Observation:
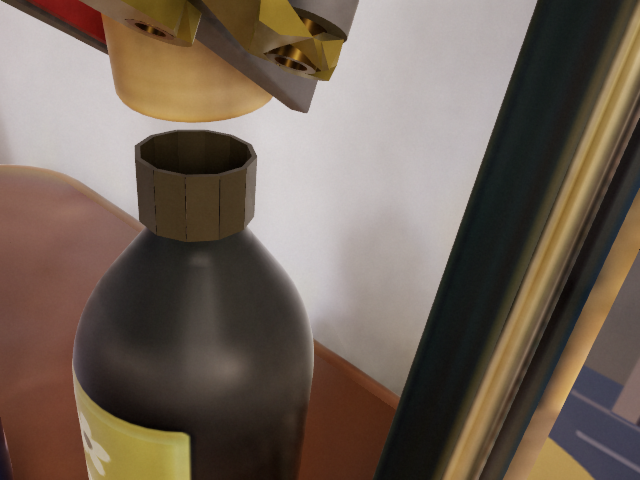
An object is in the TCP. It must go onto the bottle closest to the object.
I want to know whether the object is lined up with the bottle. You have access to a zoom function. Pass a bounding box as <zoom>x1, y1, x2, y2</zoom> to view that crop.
<zoom>110, 0, 400, 290</zoom>
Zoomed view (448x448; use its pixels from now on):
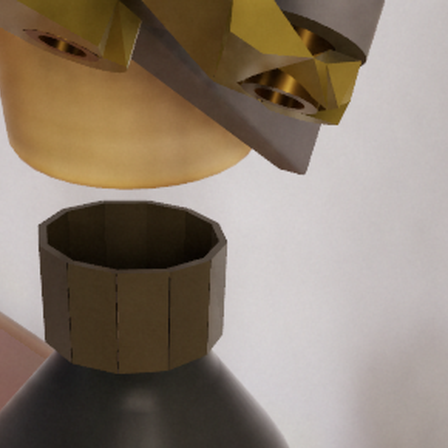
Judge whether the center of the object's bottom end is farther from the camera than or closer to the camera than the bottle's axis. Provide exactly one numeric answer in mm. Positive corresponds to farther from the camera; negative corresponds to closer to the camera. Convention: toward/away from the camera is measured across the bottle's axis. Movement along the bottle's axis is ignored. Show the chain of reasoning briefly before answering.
Bottom at (136, 135), bottle at (133, 233)
Gap along the axis ≈ 18.8 mm
Pushed straight on, it lands at (137, 249)
Its miss has a component of 15.6 px closer to the camera
Scale that way ≈ 2.42 px/mm
Offset = 15.6 / 2.42 = 6.4 mm
Answer: -6.4
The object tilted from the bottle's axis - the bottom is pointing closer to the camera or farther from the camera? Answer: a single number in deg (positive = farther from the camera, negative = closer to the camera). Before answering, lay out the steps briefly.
Bottom at (136, 135)
10 mm back along its center line: (131, 71)
If it were straight, that would be at (136, 68)
The difference has a component of 2.1 px closer to the camera
At about 1.66 px/mm, that's 2.1 / 1.66 = 1.3 mm
Its tail end leans asin(1.3 / 10) = 7° that way, so its bottom points farther from the camera
Answer: 7
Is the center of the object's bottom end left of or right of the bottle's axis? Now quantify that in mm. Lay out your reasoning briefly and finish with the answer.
Bottom at (136, 135), bottle at (133, 233)
Gap along the axis ≈ 18.8 mm
Pushed straight on, it lands at (137, 249)
Its miss has a component of 4.4 px right
Scale that way ≈ 6.12 px/mm
Offset = 4.4 / 6.12 = 0.7 mm
Answer: Right, 0.7 mm
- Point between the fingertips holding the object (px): (175, 61)
